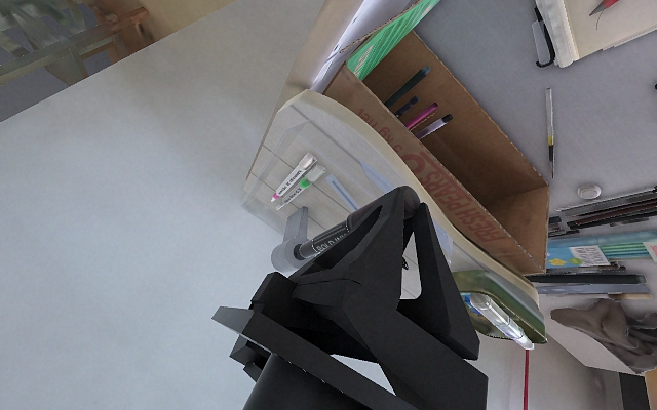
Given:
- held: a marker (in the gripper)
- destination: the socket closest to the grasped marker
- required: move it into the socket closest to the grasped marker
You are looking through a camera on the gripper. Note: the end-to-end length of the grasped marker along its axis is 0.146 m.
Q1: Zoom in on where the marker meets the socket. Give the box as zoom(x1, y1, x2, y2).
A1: zoom(270, 200, 380, 310)
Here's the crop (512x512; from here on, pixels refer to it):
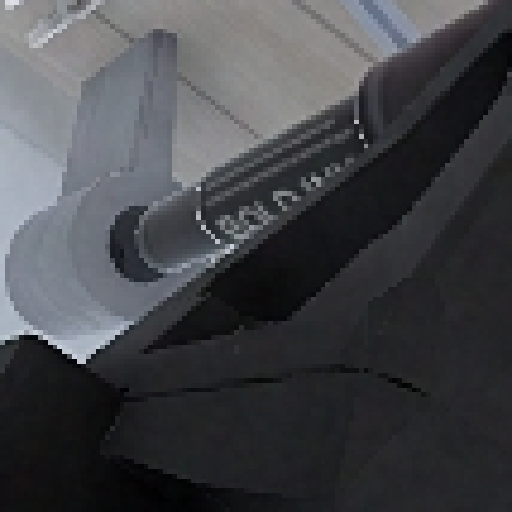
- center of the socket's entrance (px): (142, 243)
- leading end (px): (158, 240)
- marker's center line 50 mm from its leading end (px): (272, 183)
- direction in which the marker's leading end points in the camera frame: [-0.51, 0.36, 0.79]
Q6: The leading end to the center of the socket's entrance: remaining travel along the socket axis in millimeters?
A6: Unclear at this size: probably 0 to 25 mm. A closer look would help.
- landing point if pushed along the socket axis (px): (131, 249)
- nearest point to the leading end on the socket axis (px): (170, 233)
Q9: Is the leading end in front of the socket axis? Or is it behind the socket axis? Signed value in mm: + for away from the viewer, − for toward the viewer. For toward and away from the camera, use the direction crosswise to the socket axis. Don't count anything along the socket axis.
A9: -3.1
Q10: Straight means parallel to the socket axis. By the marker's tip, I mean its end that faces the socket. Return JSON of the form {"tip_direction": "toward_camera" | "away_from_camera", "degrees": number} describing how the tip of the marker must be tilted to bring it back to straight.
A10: {"tip_direction": "away_from_camera", "degrees": 4}
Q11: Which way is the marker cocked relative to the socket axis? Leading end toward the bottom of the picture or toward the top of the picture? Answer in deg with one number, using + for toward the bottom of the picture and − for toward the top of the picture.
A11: 3
